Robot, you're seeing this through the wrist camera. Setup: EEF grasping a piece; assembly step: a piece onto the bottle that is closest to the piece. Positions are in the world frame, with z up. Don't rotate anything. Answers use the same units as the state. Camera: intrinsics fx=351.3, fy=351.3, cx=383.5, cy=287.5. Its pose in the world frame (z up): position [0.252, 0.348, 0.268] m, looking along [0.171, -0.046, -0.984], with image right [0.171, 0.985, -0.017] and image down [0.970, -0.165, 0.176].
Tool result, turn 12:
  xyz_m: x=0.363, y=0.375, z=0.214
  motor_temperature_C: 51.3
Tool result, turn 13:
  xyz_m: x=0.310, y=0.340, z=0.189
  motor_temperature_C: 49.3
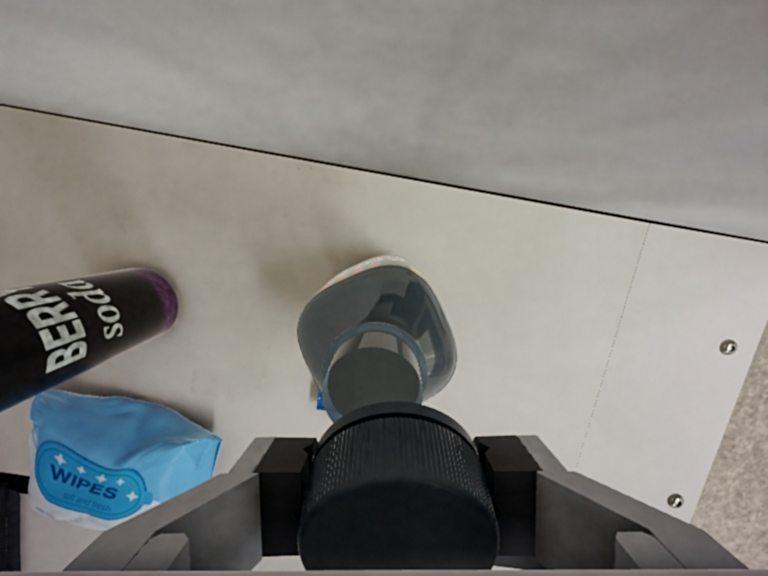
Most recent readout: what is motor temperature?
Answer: 49.3 C

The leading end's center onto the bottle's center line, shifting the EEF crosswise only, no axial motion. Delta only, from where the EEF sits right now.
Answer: x=-0.004, y=-0.006, z=0.000

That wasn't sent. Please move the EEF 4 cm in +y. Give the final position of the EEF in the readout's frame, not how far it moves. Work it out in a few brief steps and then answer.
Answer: Now at x=0.310, y=0.340, z=0.189
Move by x=0.000, y=0.040, z=0.000
x: 0.310 + 0.000 = 0.310
y: 0.340 + 0.040 = 0.380
z: 0.189 + 0.000 = 0.189
=> x=0.310, y=0.380, z=0.189
